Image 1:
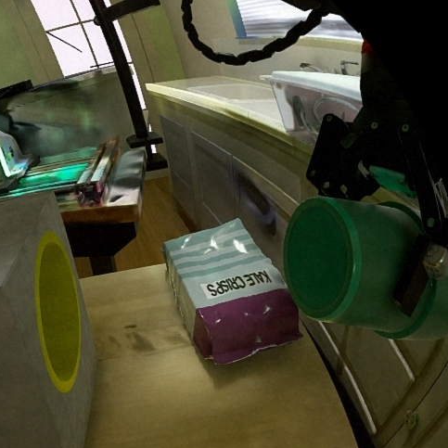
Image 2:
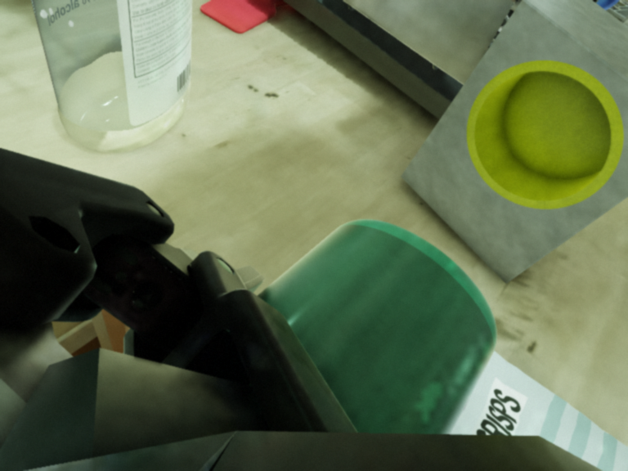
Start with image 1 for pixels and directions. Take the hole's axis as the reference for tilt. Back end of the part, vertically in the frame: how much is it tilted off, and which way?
5°, down
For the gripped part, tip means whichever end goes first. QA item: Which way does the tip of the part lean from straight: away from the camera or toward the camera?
The tip leans 15° toward the camera.
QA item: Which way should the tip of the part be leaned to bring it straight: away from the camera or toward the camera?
The tip should be leaned 15° away from the camera.
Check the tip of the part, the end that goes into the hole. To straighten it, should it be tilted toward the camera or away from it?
Away from it
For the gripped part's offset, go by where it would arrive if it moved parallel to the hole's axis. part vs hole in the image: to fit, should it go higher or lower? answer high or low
low
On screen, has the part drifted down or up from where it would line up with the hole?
Up
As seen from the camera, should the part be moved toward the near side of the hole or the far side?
near
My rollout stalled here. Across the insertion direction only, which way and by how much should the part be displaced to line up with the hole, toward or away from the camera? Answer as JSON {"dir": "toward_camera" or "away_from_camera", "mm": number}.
{"dir": "toward_camera", "mm": 13.7}
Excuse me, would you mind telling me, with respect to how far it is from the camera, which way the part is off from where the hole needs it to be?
Too far from the camera
